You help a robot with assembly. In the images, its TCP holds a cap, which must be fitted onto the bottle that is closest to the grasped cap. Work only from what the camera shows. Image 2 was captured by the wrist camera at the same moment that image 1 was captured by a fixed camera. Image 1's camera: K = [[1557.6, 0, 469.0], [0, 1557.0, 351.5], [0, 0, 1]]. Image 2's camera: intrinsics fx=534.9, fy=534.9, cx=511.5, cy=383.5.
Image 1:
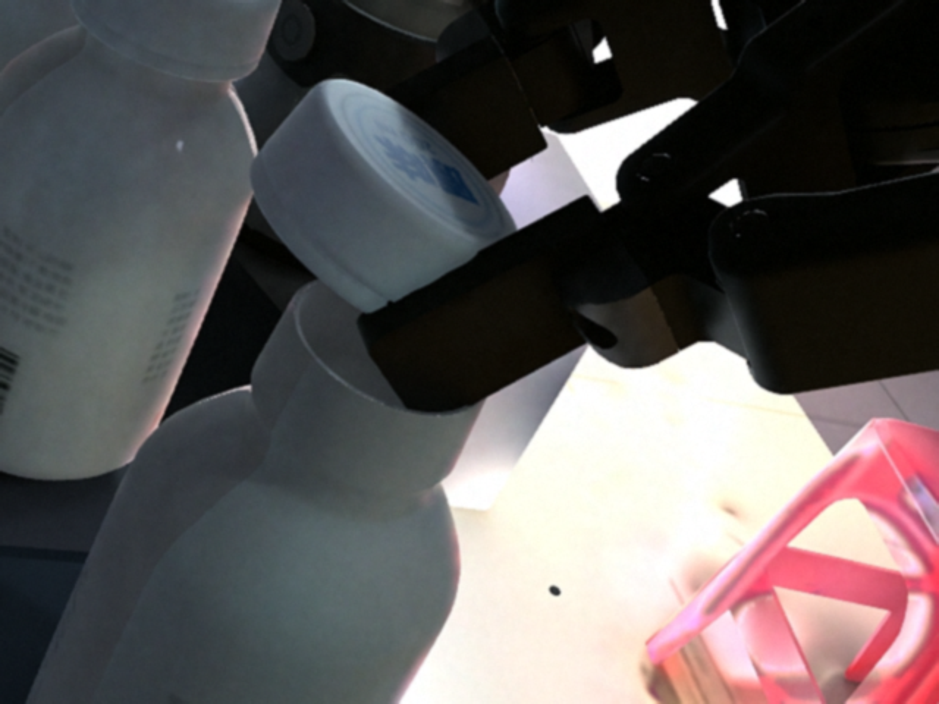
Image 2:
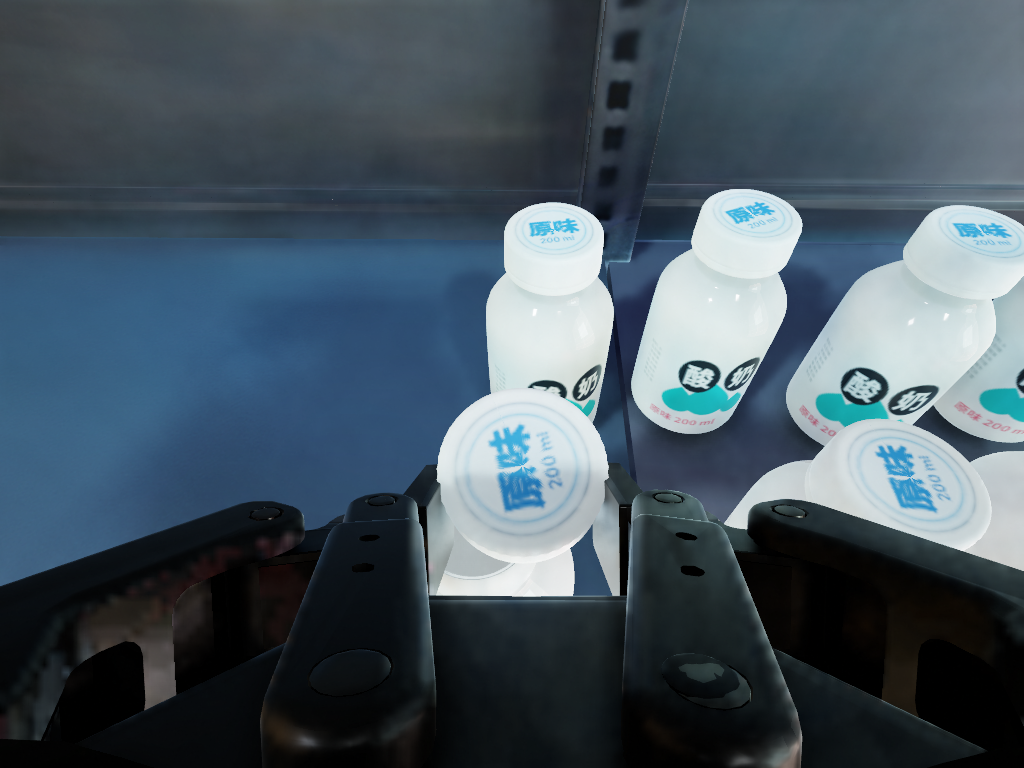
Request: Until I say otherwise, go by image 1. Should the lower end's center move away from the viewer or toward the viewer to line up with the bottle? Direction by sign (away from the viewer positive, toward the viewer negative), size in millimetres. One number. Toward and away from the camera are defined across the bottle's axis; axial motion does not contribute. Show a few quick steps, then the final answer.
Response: Image 1: lower end at (355, 244), bottle at (392, 344)
Image 2: lower end at (522, 481), bottle at (474, 518)
Let g be the gap along the axis, d the offset away from image 1's camera, and s the offset to the right in image 1
s ≈ -11.9 mm
In image 1 it looks 10.9 mm out along the axis: 0.86 g + 0.52 d + 0.02 s = 10.9
In image 2 it looks 6.9 mm out along the axis: 0.4 g - 0.62 d - 0.67 s = 6.9
Solving: g = 8.6 mm, d = 7.3 mm
Answer: -7.3
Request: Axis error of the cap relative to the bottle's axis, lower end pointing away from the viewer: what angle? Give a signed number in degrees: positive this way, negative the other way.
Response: -7
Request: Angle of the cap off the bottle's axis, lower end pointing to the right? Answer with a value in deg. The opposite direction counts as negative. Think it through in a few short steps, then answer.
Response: Lower end at (355, 244)
10 mm back along its center line: (395, 197)
If it were straight, that would be at (381, 191)
The difference has a component of 15.4 px to the right
At about 6.7 px/mm, that's 15.4 / 6.7 = 2.3 mm
Its top leans asin(2.3 / 10) = 13° that way, so its lower end points to the left
Answer: -13
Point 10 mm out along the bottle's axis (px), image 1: (419, 293)
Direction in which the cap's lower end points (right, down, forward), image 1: [-0.64, 0.68, 0.36]
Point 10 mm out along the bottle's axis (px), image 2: (472, 501)
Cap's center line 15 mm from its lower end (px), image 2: (522, 467)
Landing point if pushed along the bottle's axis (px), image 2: (522, 495)
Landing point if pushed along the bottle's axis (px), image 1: (334, 287)
